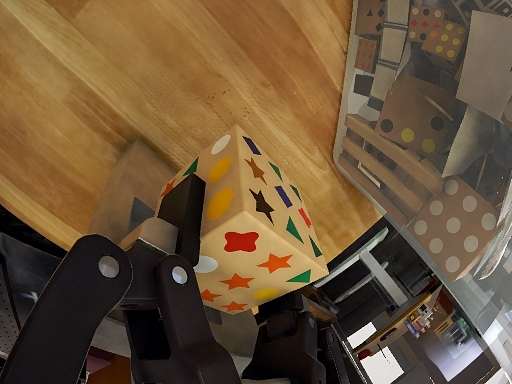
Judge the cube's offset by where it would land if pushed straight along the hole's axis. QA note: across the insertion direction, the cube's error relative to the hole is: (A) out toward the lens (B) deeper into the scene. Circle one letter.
B
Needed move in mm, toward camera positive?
4.1 mm
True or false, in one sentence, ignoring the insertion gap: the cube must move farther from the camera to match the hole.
False, it must not move farther from the camera.
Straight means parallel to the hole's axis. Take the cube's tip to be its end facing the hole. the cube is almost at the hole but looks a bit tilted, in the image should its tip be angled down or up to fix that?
its tip should be angled down.
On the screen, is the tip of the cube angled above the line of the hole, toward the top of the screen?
Yes
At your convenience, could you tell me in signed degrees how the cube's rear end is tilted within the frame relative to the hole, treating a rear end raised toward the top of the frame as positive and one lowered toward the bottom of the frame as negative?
-4°
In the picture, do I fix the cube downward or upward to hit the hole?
Fix it upward in the picture.
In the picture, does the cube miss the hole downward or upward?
It misses downward in the picture.
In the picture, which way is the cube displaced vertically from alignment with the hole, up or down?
Down
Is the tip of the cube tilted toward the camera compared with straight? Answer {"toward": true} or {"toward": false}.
{"toward": false}
